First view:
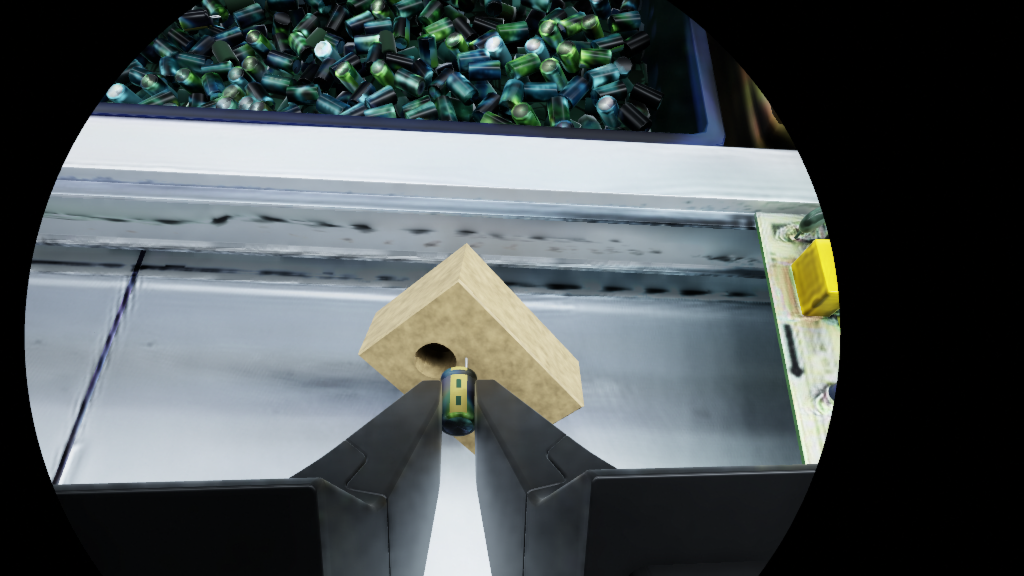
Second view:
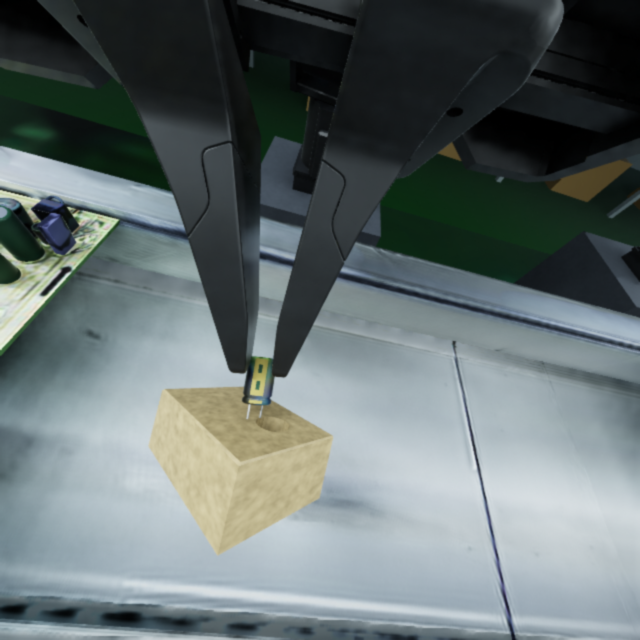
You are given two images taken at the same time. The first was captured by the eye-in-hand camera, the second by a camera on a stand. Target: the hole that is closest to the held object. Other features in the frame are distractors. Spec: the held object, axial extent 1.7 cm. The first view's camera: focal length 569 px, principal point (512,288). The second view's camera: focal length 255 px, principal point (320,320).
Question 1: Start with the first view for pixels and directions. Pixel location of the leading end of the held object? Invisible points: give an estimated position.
(459,363)

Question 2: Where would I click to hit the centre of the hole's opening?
(435,360)

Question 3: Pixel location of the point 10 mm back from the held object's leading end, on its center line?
(458,397)

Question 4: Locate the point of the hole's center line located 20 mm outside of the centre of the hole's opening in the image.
(421,420)

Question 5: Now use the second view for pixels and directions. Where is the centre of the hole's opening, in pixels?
(273,423)

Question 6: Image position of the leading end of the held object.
(253,418)

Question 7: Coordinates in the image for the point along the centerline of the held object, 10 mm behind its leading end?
(259,382)

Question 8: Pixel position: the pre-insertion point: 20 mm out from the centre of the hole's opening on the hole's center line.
(289,356)

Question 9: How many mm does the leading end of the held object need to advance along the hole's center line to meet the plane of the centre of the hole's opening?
0.5 mm

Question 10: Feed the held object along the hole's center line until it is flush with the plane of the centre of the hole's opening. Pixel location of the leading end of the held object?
(253,420)

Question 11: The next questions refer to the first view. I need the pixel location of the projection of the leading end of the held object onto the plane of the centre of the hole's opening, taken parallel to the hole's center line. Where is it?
(459,362)

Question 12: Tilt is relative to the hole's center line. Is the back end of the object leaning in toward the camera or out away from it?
away

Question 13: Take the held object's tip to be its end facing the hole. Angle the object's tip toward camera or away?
away

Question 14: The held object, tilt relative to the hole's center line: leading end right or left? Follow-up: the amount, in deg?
Left, 7°

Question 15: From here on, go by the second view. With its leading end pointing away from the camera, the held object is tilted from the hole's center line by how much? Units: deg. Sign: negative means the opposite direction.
-12

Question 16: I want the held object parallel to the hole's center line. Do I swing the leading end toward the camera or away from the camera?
Away

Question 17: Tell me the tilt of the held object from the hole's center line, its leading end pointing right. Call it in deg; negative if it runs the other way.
5

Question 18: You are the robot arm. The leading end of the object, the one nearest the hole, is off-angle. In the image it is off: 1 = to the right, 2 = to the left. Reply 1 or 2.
1
